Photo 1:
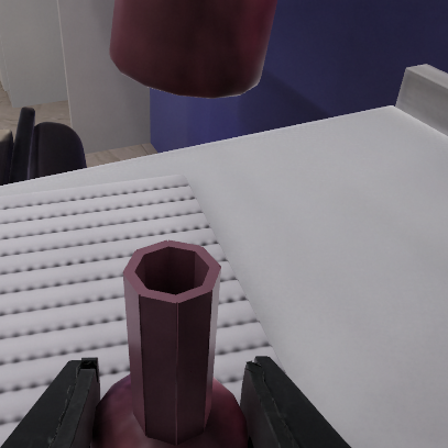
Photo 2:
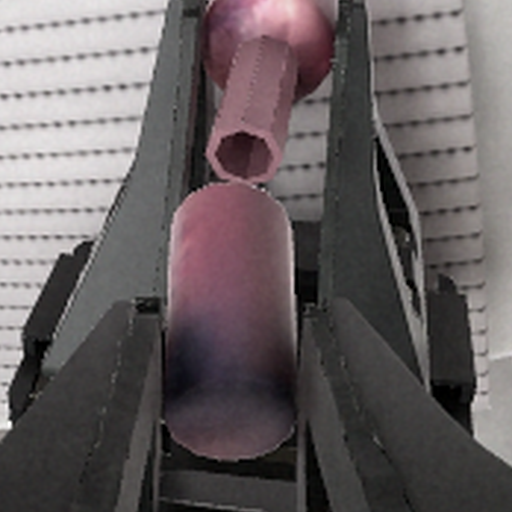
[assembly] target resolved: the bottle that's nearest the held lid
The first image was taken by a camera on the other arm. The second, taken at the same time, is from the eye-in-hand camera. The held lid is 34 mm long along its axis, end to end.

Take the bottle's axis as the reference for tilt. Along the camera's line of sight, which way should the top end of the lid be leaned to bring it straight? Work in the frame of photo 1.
Toward the camera
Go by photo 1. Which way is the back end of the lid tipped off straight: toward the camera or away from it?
The back end is tipped away from the camera.
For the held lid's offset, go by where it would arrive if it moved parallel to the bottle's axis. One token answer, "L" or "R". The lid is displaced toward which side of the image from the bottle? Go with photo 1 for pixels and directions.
R
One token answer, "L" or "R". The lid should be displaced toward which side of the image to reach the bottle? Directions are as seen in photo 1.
L
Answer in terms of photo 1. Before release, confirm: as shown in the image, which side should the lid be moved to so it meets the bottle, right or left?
Left
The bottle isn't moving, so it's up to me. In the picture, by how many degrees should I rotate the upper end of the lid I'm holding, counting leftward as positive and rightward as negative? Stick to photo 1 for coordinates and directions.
8°
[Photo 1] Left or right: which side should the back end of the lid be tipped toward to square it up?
Left
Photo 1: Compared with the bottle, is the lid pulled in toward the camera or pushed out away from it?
Pushed out
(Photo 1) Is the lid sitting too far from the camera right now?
Yes
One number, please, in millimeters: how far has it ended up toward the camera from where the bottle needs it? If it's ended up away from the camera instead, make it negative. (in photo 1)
-4.8 mm
